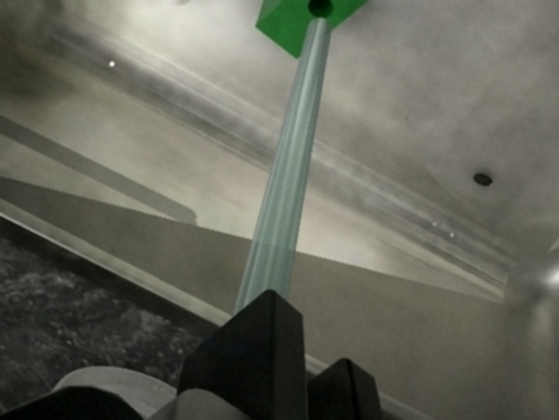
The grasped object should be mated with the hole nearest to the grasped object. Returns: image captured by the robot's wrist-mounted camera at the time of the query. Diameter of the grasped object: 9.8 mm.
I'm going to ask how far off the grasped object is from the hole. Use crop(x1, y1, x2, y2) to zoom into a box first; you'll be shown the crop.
crop(270, 0, 410, 140)
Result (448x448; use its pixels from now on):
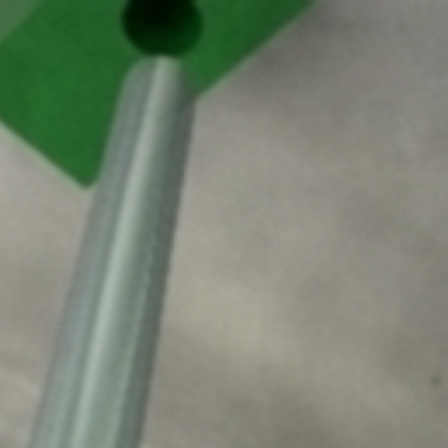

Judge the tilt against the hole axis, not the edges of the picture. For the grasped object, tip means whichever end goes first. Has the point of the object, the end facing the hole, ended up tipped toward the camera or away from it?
Away from it

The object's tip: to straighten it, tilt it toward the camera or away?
Toward, by 21°.

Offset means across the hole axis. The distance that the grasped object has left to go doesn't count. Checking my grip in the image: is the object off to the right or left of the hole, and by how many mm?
Right, 1.6 mm

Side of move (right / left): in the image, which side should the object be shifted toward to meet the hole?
Left

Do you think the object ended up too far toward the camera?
Yes

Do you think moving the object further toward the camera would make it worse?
Yes

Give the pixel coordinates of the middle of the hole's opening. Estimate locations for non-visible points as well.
(162, 23)

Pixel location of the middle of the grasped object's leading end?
(159, 94)

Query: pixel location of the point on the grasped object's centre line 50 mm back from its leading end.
(128, 237)

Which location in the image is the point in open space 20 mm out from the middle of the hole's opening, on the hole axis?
(141, 117)

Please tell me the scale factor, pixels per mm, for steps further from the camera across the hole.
6.2

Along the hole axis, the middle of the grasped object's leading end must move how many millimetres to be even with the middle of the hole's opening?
18.8 mm

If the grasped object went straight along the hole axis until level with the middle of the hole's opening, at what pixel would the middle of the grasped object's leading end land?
(178, 6)

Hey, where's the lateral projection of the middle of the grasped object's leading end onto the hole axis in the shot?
(142, 111)
